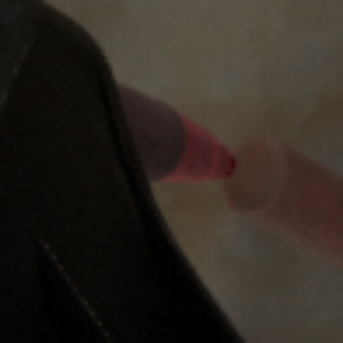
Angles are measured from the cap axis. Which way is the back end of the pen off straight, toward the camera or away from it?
Toward the camera, by 18°.

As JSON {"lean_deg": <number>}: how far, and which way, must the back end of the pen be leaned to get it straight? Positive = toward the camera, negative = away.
{"lean_deg": -18}

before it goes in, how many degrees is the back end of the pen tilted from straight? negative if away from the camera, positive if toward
+18°

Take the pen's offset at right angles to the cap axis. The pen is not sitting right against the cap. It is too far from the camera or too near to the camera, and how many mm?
Too far from the camera, by 1.9 mm.

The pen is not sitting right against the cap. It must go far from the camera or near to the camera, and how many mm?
Near to the camera, by 1.9 mm.

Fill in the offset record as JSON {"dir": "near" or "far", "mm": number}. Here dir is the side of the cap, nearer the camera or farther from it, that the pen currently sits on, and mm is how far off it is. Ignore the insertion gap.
{"dir": "far", "mm": 1.9}

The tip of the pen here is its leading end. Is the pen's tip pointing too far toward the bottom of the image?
No

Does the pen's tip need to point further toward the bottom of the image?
Yes
